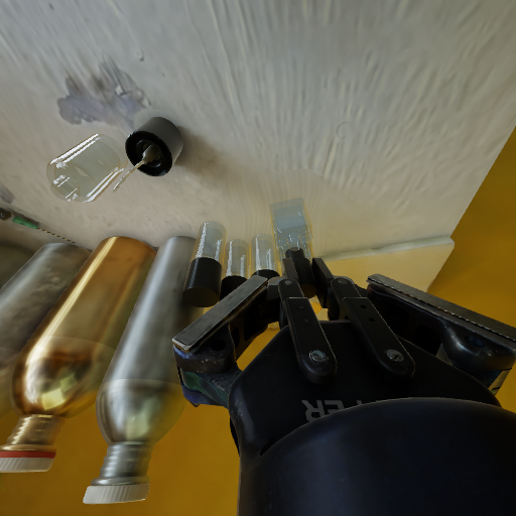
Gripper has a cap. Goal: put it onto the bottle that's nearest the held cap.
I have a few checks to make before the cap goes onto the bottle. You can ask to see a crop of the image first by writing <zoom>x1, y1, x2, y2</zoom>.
<zoom>240, 200, 350, 310</zoom>
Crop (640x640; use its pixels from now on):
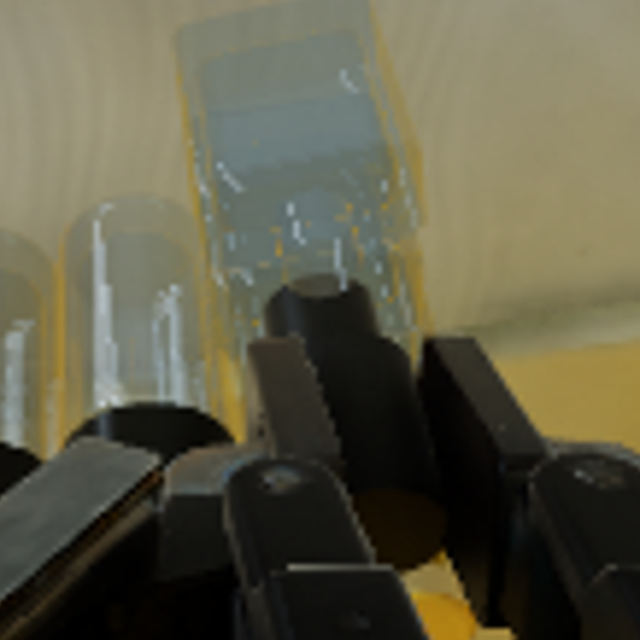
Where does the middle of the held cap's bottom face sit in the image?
[345, 381]
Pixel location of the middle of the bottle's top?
[323, 268]
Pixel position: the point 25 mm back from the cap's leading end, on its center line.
[373, 522]
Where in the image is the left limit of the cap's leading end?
[277, 394]
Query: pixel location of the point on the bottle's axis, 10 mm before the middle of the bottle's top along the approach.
[333, 314]
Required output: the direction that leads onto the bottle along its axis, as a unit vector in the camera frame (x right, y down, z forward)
[-0.03, -0.71, 0.70]
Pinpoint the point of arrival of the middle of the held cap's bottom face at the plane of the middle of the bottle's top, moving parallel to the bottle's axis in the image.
[322, 276]
